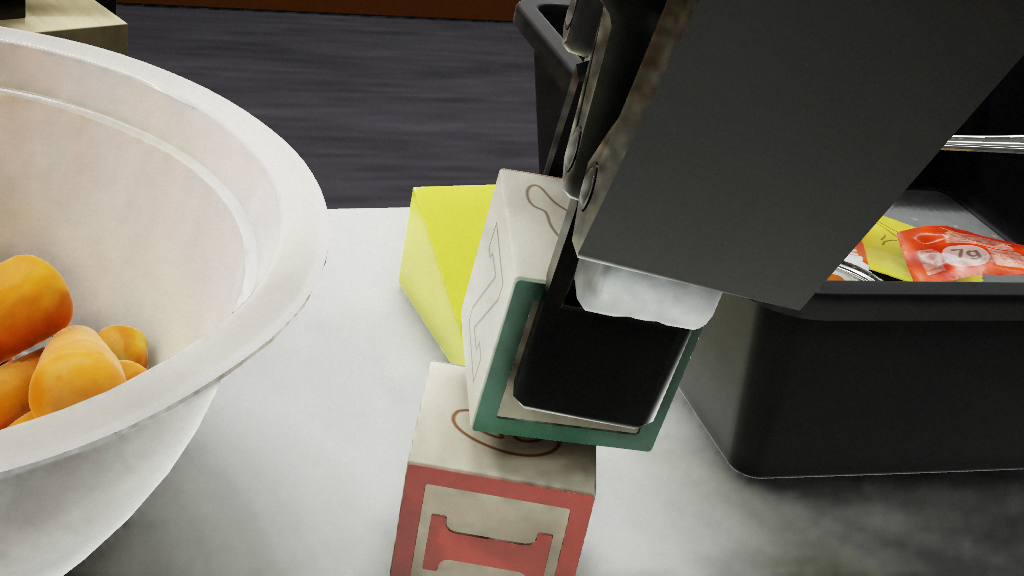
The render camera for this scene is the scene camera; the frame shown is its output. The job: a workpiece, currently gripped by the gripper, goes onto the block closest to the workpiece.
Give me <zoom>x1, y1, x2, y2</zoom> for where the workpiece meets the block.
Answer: <zoom>350, 66, 860, 576</zoom>
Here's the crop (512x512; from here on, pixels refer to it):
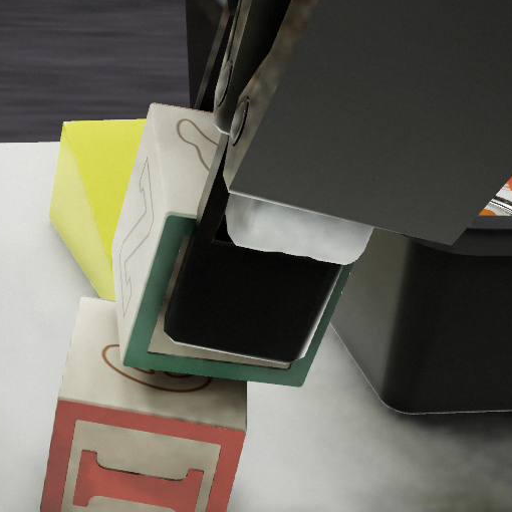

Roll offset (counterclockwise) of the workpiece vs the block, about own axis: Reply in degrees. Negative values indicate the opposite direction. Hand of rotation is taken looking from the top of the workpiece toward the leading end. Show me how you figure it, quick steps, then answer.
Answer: Across its leading end, its midline runs from (115, 302) to (286, 325)
Matched to the block, that would run from (115, 292) to (288, 335)
So it's rolled about 10° counterclockwise
So: 10

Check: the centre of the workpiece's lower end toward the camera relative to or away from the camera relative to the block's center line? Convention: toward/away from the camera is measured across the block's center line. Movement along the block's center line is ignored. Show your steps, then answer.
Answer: Leading end at (202, 314), block at (159, 358)
Gap along the axis ≈ 6.1 mm
Pushed straight on, it lands at (195, 344)
Its miss has a component of 21.6 px away from the camera
Scale that way ≈ 3.4 px/mm
Offset = 21.6 / 3.4 = 6.4 mm
So: away

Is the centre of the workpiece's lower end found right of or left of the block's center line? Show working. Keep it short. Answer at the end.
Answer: Leading end at (202, 314), block at (159, 358)
Gap along the axis ≈ 6.1 mm
Pushed straight on, it lands at (195, 344)
Its miss has a component of 32.7 px right
Scale that way ≈ 6.03 px/mm
Offset = 32.7 / 6.03 = 5.4 mm
So: right

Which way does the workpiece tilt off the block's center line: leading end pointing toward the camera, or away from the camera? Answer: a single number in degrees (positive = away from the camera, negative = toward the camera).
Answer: 6

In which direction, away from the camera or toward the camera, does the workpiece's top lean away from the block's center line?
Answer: toward

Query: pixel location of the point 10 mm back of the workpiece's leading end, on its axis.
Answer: (218, 267)

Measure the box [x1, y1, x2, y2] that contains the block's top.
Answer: [56, 293, 249, 432]

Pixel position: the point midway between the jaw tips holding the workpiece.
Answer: (229, 272)

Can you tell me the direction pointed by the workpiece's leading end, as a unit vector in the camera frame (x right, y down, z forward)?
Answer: [-0.24, 0.79, 0.56]

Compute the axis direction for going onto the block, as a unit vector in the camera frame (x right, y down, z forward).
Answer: [-0.17, 0.86, 0.48]

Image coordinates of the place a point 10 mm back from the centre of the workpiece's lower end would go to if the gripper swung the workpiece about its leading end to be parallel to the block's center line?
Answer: (213, 262)
